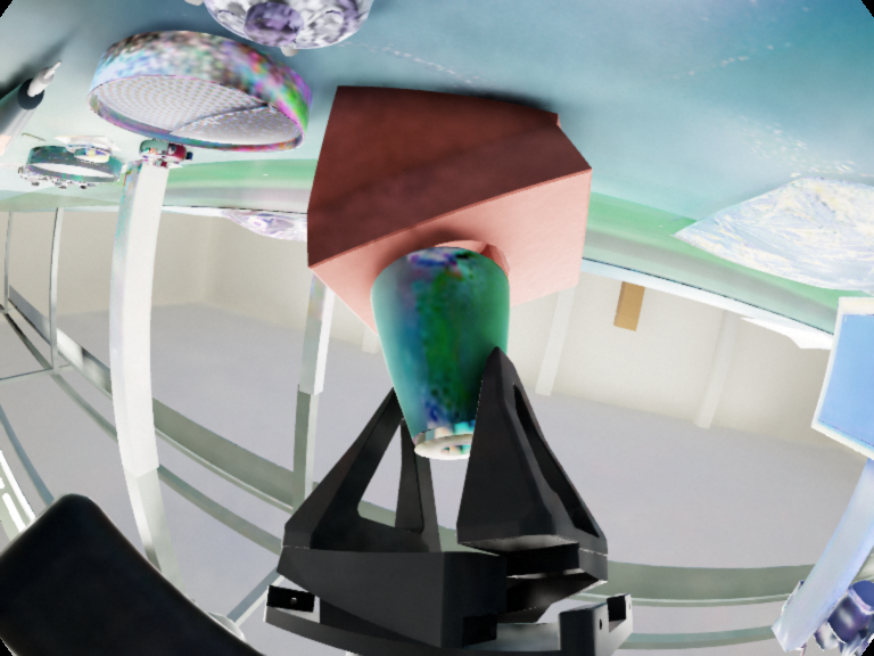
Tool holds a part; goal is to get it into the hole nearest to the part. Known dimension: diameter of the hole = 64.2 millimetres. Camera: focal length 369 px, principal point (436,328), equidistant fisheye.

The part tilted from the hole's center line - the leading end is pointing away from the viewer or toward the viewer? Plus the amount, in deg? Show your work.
If it were straight, the part would be seen about 58° from end-on
It's seen about 50° from end-on
Its back end leans 58 - 50 = 8° toward the viewer, so its leading end points away from the viewer
Answer: Away, 8°
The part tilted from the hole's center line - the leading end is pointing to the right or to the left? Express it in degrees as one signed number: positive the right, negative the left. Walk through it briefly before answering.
Leading end at (439,291)
50 mm back along its center line: (449,393)
If it were straight, that would be at (468,395)
The difference has a component of 17.6 px to the left
At about 2.58 px/mm, that's 17.6 / 2.58 = 6.8 mm
Its back end leans asin(6.8 / 50) = 8° that way, so its leading end points to the right
Answer: 8
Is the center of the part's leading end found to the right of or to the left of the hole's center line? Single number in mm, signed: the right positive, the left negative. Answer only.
-4.2
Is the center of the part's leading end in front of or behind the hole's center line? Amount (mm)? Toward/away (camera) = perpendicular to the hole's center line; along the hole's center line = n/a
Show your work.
Leading end at (439,291), hole at (447,285)
Gap along the axis ≈ 8.3 mm
Pushed straight in, it lands at (435,277)
Its miss has a component of 10.6 px toward the viewer
Scale that way ≈ 1.16 px/mm
Offset = 10.6 / 1.16 = 9.1 mm
Answer: In front, 9.1 mm
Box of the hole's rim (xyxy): [381, 240, 509, 319]
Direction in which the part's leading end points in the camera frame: [-0.07, -0.82, 0.57]
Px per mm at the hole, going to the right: 2.1
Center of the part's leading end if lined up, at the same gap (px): (451,299)
